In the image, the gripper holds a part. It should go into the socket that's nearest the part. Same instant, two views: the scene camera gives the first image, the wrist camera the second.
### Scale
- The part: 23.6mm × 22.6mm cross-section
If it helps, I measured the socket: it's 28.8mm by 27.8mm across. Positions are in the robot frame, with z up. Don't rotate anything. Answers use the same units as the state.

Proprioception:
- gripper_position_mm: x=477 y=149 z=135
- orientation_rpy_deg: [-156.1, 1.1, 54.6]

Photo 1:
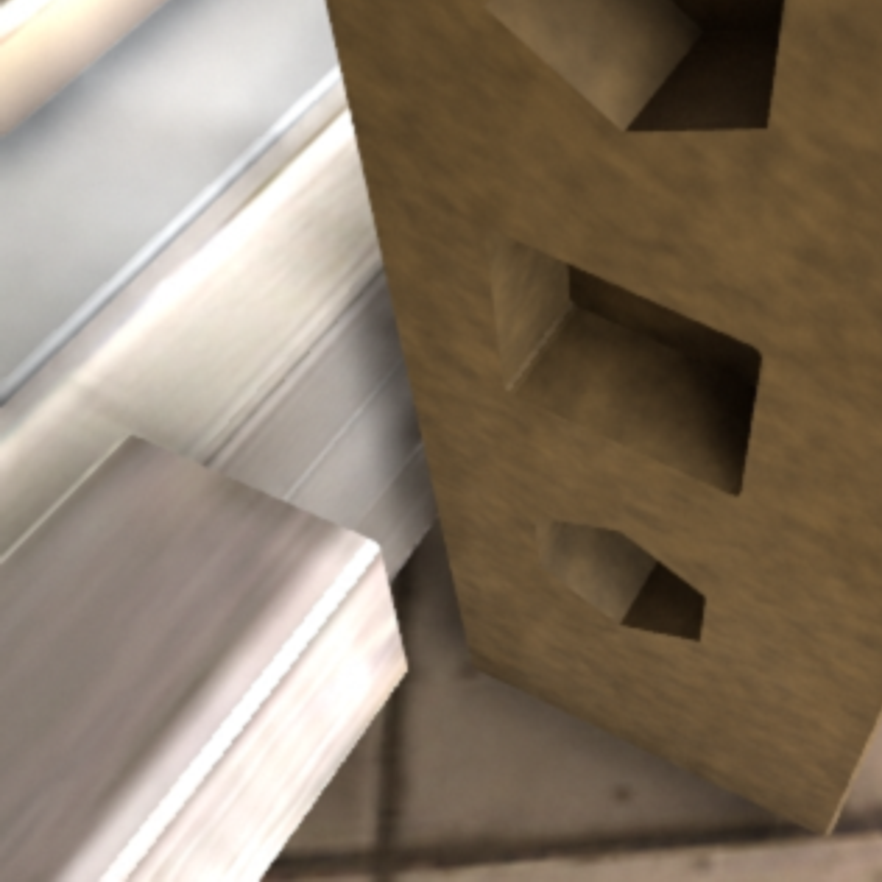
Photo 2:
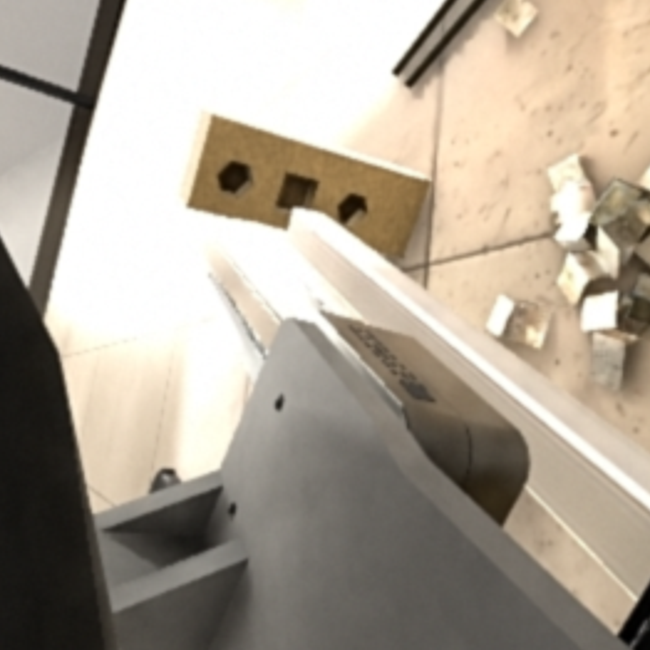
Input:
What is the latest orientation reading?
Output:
[-156.1, 1.1, 54.6]

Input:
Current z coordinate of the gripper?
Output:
135 mm

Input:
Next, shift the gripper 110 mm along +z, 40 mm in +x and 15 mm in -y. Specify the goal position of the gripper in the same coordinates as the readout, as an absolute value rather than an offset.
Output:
x=517 y=134 z=245
